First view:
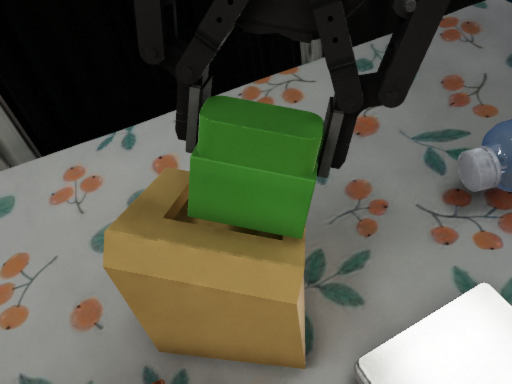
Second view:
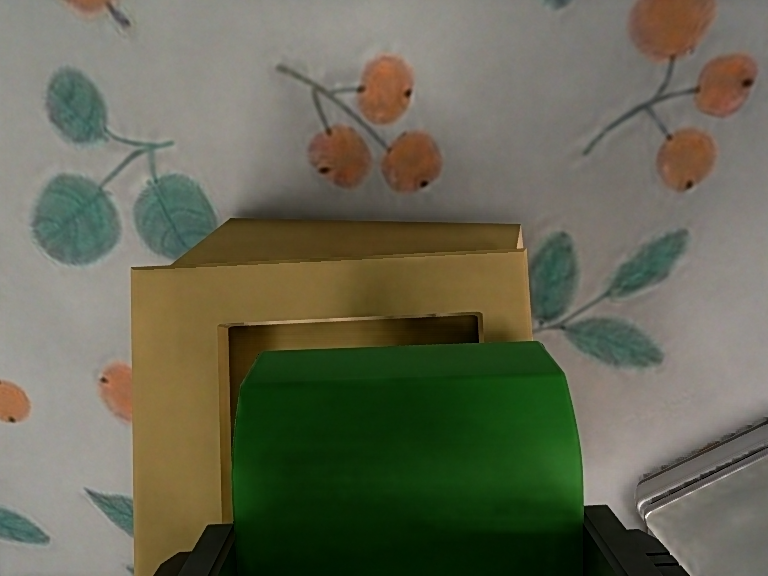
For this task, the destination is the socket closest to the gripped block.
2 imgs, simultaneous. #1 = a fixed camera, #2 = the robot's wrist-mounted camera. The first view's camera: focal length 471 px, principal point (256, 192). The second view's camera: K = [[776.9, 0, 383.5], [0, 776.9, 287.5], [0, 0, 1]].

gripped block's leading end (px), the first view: (253, 193)
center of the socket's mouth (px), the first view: (232, 206)
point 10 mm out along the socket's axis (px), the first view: (234, 191)
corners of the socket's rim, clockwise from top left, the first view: (191, 179), (288, 196), (282, 240), (162, 217)
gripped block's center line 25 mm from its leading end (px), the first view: (258, 157)
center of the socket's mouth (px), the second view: (355, 453)
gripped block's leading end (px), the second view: (404, 479)
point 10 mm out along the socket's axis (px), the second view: (352, 458)
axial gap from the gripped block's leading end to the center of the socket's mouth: 12.6 mm
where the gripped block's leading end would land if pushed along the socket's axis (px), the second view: (404, 471)
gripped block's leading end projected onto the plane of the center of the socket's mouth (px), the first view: (250, 213)
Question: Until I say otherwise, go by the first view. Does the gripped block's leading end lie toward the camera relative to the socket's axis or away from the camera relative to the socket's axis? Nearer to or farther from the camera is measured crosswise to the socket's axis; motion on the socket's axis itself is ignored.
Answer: toward
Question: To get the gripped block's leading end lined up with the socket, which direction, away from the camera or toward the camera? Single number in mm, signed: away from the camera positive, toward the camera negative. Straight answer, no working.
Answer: 5.8
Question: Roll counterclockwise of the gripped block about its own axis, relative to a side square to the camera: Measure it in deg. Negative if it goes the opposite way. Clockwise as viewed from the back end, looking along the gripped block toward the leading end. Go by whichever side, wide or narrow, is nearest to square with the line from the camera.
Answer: -4.1
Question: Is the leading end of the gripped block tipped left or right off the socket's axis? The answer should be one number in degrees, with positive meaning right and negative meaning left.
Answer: 0.9
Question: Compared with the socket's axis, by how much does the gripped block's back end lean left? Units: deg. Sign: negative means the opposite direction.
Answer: 0.9
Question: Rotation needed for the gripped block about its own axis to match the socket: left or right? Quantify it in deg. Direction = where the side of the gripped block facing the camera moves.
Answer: 0.6 degrees right
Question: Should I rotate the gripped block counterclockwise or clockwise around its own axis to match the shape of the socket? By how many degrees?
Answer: 0.6 degrees counterclockwise
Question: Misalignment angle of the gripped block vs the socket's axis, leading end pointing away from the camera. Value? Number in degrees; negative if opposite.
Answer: 16.3
